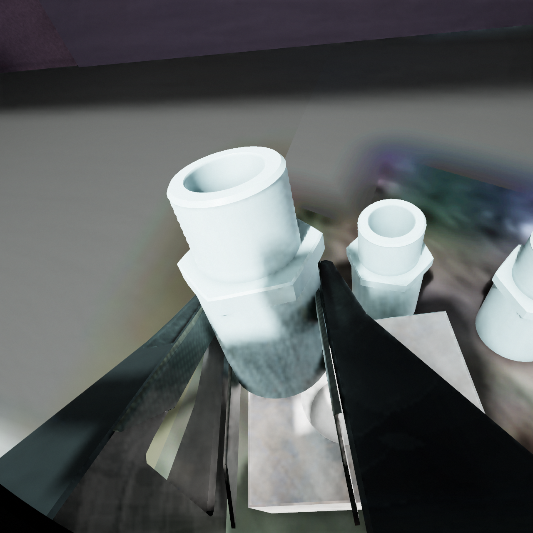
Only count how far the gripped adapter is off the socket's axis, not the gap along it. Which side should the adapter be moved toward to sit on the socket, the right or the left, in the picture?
right

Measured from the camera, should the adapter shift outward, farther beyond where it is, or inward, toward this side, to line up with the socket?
Inward

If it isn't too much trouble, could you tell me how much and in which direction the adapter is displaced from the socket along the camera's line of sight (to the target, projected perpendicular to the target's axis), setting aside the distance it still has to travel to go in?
9.0 mm away from the camera

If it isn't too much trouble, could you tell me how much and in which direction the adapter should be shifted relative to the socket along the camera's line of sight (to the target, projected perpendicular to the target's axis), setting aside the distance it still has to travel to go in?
9.0 mm toward the camera

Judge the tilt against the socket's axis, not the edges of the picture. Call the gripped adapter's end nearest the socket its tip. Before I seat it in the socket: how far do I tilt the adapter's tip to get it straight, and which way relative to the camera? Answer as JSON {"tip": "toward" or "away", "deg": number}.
{"tip": "away", "deg": 13.3}

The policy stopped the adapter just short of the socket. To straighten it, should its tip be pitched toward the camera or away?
Its tip should be pitched away from the camera.

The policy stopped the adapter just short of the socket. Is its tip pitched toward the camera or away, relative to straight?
Its tip is pitched toward the camera.
